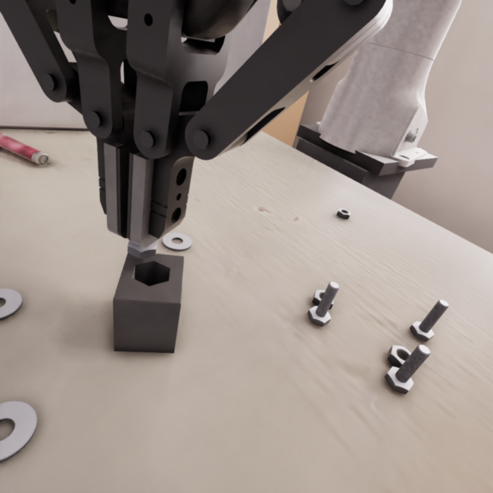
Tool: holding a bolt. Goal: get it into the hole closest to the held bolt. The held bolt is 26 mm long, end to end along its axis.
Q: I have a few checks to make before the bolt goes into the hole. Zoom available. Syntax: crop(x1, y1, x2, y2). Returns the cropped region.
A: crop(100, 210, 200, 310)
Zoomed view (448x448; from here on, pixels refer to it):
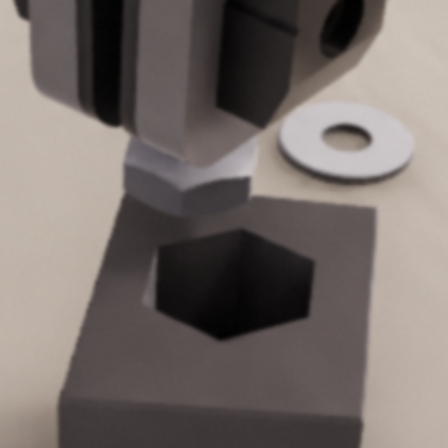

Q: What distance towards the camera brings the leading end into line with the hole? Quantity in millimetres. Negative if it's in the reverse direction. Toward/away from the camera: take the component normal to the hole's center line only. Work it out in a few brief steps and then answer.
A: Leading end at (191, 179), hole at (231, 281)
Gap along the axis ≈ 7.5 mm
Pushed straight in, it lands at (189, 238)
Its miss has a component of 41.8 px away from the camera
Scale that way ≈ 6.42 px/mm
Offset = 41.8 / 6.42 = 6.5 mm
Final answer: 6.5

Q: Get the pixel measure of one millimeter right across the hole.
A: 10.6
